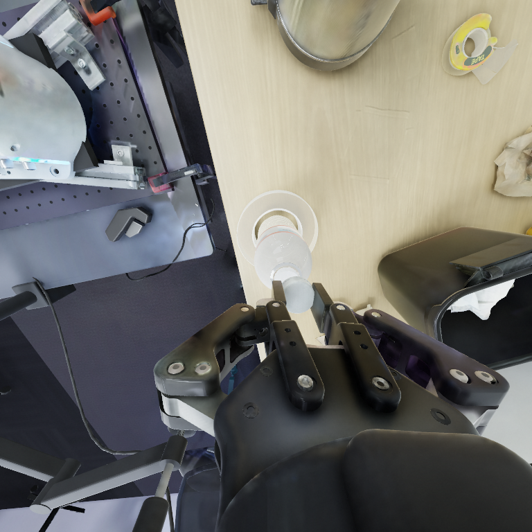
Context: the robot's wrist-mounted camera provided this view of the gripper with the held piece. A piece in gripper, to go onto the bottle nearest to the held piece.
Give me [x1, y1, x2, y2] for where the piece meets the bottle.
[230, 220, 330, 320]
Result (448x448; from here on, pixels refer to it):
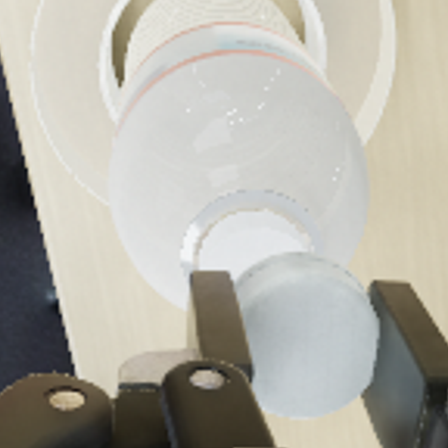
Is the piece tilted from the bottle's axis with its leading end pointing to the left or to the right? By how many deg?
2.2° left
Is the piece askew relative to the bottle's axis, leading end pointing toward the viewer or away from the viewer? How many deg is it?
6.0° away
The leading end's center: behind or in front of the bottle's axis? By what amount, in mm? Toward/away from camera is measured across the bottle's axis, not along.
3.7 mm behind
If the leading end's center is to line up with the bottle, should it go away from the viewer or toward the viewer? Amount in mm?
3.7 mm toward
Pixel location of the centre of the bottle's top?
[257, 281]
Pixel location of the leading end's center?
[295, 324]
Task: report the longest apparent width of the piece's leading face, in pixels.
155
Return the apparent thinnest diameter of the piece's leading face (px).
142
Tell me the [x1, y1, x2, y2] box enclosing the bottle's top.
[200, 228, 314, 331]
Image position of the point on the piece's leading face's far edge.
[311, 392]
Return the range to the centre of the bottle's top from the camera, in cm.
18.4 cm
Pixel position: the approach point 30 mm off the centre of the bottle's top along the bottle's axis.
[274, 362]
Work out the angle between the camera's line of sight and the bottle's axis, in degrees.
26.9
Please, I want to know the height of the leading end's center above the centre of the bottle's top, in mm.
12.9
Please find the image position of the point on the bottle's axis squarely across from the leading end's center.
[264, 312]
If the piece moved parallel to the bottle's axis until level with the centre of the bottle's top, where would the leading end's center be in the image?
[286, 291]
